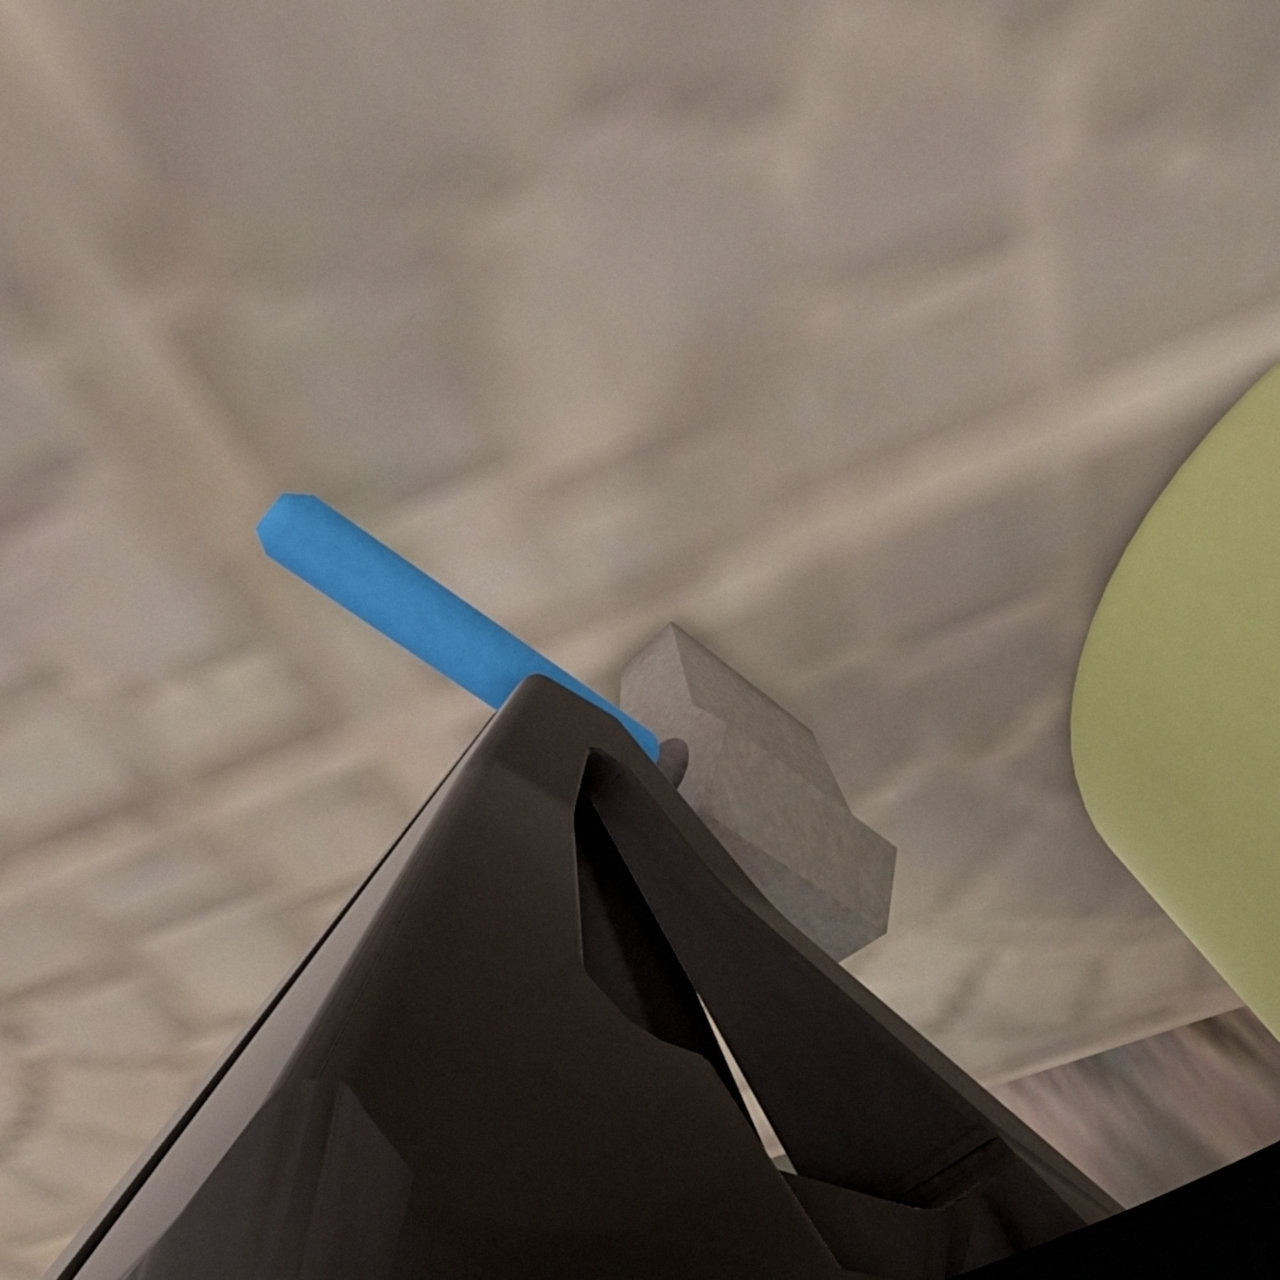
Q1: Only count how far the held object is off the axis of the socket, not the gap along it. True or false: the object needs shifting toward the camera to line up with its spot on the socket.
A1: False
